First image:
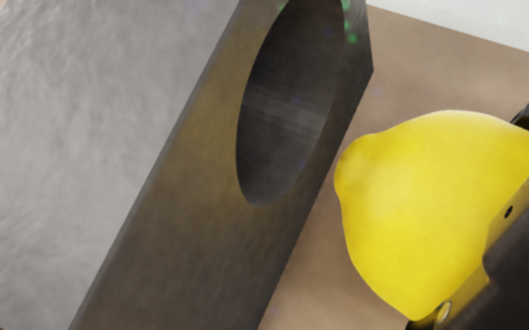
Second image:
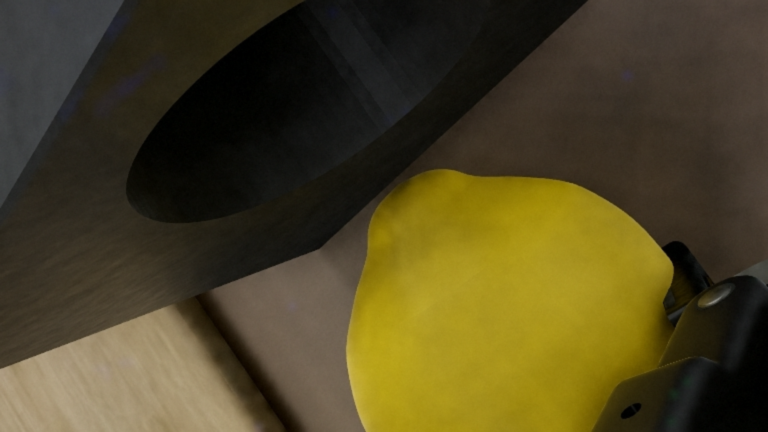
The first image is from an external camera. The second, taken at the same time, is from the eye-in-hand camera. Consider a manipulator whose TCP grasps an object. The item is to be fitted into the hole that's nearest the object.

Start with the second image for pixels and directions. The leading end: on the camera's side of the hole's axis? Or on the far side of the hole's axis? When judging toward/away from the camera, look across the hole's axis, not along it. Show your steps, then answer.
The second image: leading end at (399, 183), hole at (321, 108)
The first image: leading end at (340, 155), hole at (296, 102)
Let g be the gap along the axis, d the offset away from the second image's camera, and s the offset to the right in the second image
s ≈ 3.4 mm
In the second image it looks 19.0 mm out along the axis: 0.94 g + 0.34 d - 0.01 s = 19.0
In the first image it looks 11.1 mm across the axis (down is positive): 0.79 d - 0.61 s = 11.1
Solving: g = 14.2 mm, d = 16.7 mm
Answer: Far side
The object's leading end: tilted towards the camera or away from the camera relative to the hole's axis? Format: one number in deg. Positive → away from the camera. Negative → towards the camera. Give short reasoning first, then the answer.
If it were straight, the object would be seen about 78° from end-on
It's seen about 92° from end-on
Its rear end leans 92 - 78 = 14° away from the camera, so its leading end points towards the camera
Answer: -14
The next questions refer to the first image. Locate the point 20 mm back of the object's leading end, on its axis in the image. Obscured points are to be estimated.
(399, 189)
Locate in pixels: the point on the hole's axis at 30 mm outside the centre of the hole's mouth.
(398, 136)
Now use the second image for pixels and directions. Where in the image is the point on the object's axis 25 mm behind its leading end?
(477, 296)
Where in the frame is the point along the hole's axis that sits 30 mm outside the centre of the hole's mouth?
(426, 259)
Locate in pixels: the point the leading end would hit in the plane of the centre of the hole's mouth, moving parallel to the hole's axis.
(356, 122)
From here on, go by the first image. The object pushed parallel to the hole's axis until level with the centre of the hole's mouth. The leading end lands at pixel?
(299, 140)
